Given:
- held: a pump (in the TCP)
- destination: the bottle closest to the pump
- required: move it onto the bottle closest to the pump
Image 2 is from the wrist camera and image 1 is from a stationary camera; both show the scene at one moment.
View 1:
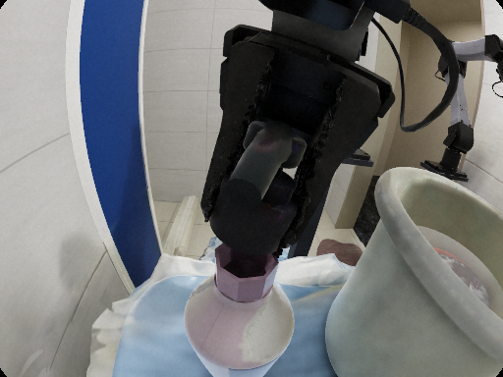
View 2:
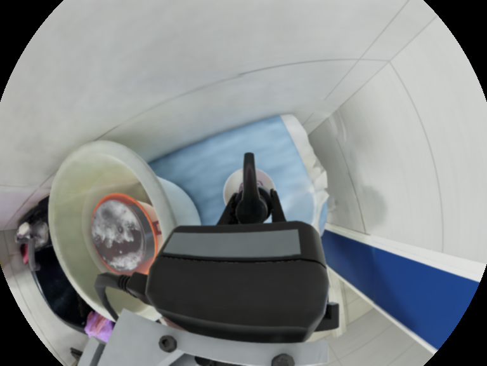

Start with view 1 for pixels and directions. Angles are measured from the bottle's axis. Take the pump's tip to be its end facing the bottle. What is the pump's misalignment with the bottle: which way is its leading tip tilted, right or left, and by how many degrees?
Left, 13 degrees

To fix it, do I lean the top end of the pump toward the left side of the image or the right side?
Left side

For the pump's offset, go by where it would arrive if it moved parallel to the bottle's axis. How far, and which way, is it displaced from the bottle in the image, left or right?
1.0 mm left

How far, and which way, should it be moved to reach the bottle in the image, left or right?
1.0 mm right

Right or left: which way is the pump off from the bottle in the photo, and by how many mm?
Left, 1.0 mm

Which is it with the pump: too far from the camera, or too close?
Too far from the camera, 9.4 mm.

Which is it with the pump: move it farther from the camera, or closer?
Move it closer to the camera, 9.4 mm.

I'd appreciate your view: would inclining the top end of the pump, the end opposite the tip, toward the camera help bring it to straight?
Yes

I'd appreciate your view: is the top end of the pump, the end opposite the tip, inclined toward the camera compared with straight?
No
